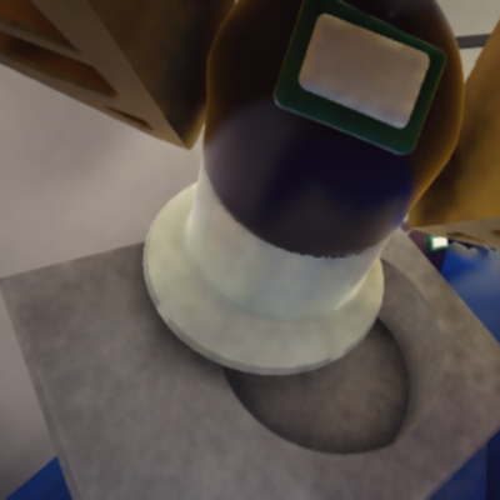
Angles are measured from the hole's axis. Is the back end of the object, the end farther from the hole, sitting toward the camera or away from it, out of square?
Toward the camera

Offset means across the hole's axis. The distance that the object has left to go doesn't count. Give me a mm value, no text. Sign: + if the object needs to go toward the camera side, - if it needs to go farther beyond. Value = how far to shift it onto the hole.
6.8

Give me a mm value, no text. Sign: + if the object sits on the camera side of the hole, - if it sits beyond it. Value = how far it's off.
-6.8

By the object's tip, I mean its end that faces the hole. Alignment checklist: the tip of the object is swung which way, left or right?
left

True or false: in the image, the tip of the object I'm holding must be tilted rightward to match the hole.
True

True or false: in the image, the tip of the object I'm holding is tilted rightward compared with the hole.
False

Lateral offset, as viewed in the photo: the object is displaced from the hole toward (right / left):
Left

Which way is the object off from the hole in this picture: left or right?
left

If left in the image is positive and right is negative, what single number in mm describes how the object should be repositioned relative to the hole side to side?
-18.1 mm
